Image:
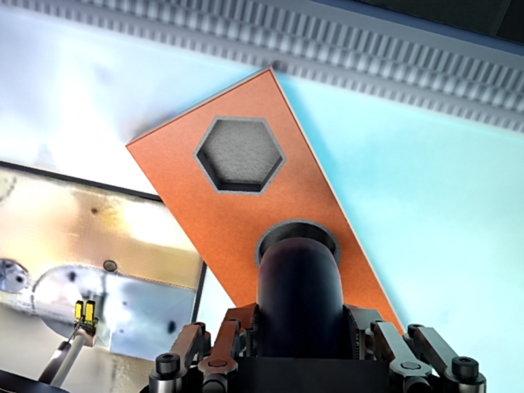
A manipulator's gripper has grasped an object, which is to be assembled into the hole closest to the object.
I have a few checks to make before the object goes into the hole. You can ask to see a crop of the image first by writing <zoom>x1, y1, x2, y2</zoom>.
<zoom>180, 143, 430, 393</zoom>
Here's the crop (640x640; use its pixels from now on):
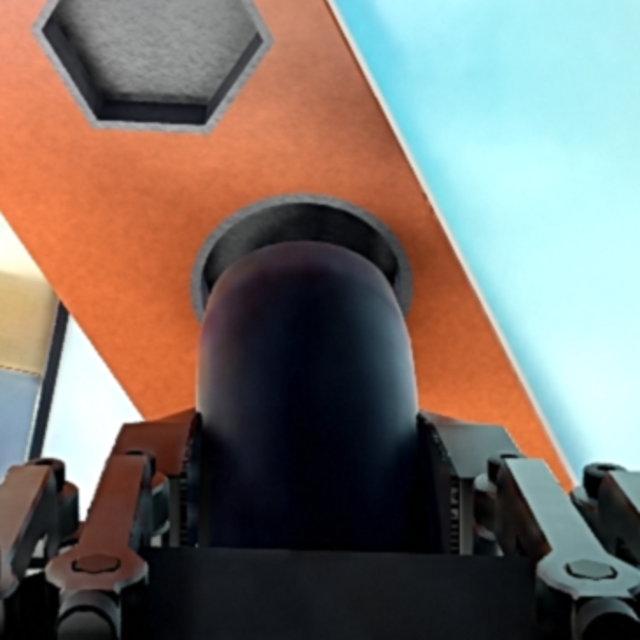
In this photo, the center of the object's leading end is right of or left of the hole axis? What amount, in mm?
0.1 mm left
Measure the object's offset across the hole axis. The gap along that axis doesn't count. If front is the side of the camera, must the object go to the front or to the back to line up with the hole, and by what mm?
To the front, 2.9 mm.
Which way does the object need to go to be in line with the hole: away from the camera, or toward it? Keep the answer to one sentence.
It needs to go toward the camera.
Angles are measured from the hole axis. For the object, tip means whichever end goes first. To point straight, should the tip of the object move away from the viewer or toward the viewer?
away
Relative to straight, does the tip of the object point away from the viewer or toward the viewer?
toward
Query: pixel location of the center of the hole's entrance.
[301, 290]
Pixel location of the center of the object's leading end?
[301, 308]
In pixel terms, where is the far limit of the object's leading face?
[304, 374]
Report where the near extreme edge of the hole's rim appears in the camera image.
[296, 202]
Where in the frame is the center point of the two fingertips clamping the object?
[305, 422]
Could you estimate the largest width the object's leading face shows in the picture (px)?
187
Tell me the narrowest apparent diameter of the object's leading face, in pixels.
137
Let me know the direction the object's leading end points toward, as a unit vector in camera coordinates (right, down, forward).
[0.03, -0.57, 0.82]
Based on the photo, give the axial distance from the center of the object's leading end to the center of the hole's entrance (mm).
2.6
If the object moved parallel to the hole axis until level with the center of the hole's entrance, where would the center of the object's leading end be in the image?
[300, 301]
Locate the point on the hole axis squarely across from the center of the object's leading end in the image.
[301, 297]
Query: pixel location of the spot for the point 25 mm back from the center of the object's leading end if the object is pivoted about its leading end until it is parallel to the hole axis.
[304, 381]
